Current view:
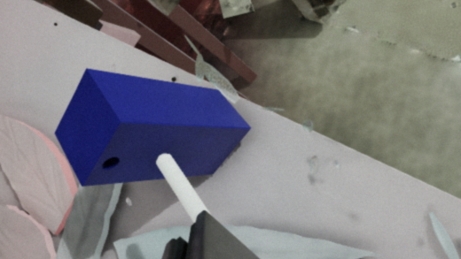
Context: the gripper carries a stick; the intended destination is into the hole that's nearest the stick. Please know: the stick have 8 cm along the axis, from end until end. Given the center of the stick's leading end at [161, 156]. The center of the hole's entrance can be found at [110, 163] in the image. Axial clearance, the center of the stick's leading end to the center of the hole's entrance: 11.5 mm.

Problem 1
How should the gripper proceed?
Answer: Shift the stick 1.92 cm left and 0.22 cm farther from the camera. Then push it straight in.

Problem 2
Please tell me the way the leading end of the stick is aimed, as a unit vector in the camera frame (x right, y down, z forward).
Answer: [-0.51, -0.72, 0.47]

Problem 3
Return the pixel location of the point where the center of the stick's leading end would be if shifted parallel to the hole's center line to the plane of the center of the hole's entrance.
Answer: [148, 137]

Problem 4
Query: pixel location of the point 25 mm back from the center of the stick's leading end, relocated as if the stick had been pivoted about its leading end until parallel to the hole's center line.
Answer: [193, 204]

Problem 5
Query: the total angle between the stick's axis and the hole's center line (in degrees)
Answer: 0.6°
